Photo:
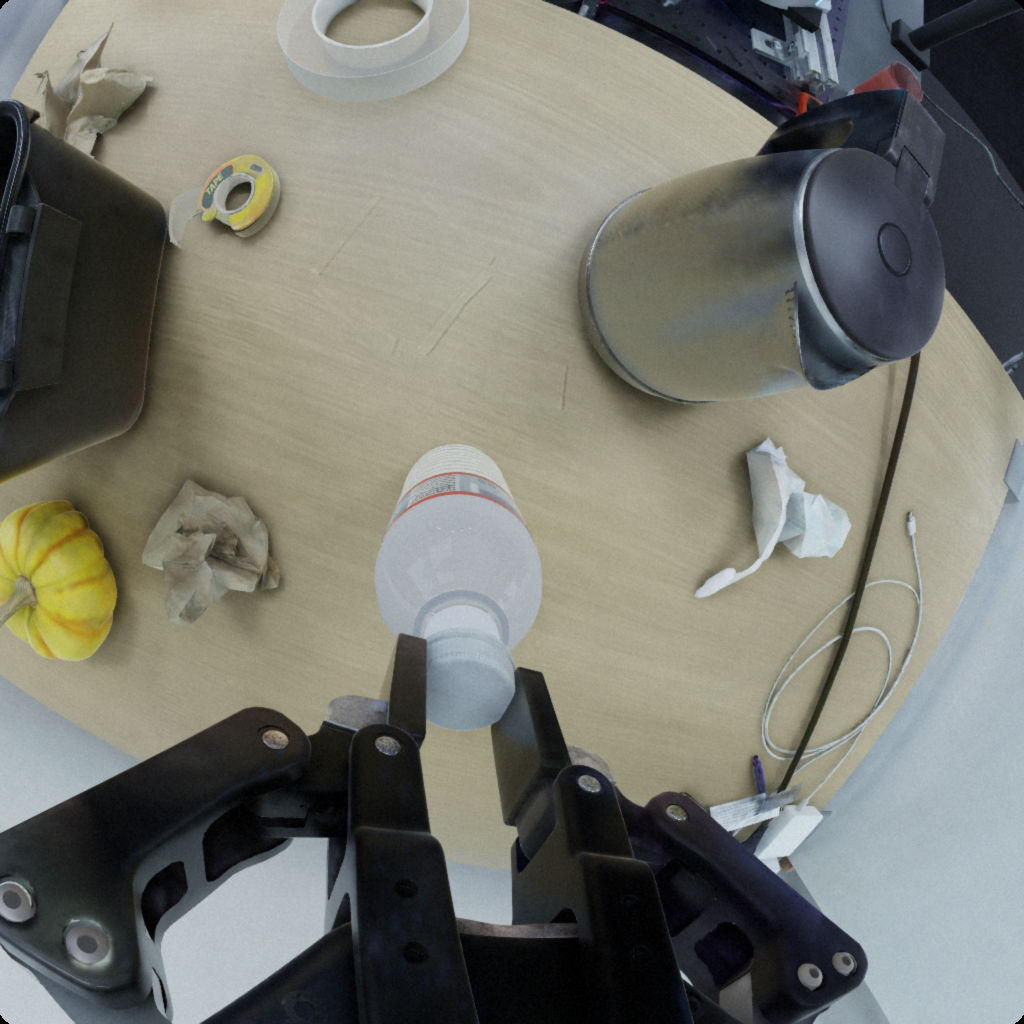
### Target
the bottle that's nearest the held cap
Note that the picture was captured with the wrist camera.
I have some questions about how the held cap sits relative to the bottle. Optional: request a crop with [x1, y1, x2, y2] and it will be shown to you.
[390, 610, 540, 760]
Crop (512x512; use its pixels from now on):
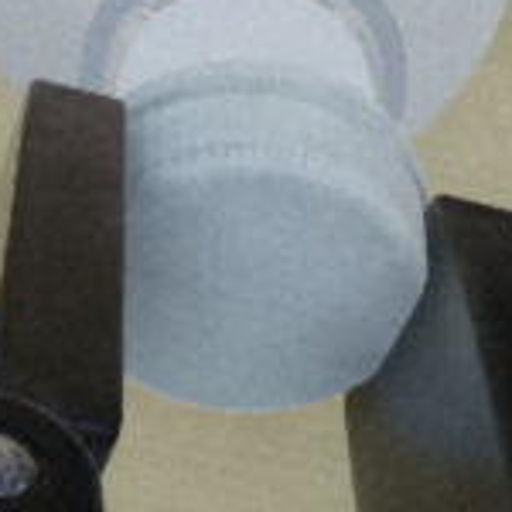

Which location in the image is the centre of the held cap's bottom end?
[247, 199]

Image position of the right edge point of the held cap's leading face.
[425, 194]

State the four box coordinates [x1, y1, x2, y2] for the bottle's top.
[113, 34, 380, 257]

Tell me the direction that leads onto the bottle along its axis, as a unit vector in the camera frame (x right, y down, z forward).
[-0.12, -0.28, 0.95]

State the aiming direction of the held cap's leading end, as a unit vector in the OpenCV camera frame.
[-0.08, -0.39, 0.92]

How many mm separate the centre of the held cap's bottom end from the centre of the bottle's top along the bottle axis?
7.5 mm

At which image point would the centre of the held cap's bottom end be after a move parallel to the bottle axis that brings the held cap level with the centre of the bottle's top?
[244, 149]

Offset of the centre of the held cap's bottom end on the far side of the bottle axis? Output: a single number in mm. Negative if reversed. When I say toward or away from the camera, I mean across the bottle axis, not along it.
-0.2

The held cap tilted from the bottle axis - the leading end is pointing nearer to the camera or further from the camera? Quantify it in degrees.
Nearer, 6 deg

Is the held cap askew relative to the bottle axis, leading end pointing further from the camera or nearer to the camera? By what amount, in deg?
Nearer, 6 deg

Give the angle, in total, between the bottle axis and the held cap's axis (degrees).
7 deg
